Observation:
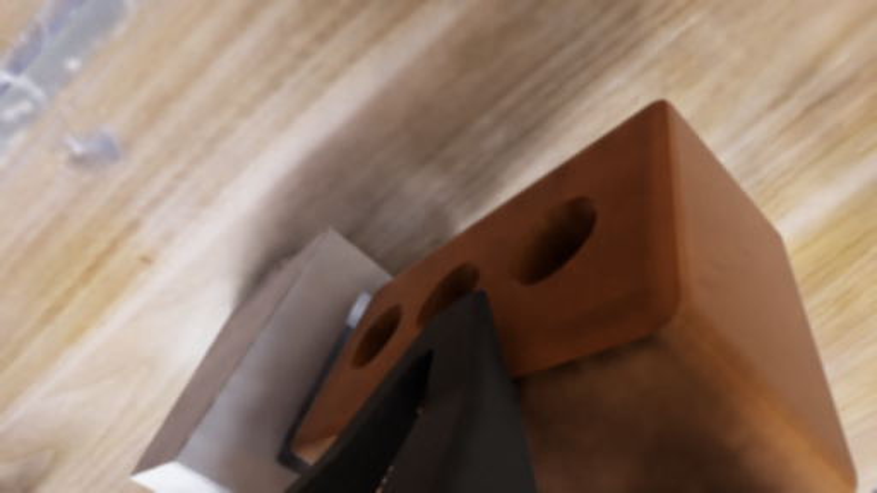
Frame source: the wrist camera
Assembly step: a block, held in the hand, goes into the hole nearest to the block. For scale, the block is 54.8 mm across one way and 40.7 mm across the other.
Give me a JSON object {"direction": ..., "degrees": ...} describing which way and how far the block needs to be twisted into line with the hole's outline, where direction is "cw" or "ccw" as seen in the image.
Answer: {"direction": "ccw", "degrees": 2}
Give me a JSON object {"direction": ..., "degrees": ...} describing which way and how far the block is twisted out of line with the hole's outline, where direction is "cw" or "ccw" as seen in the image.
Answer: {"direction": "cw", "degrees": 2}
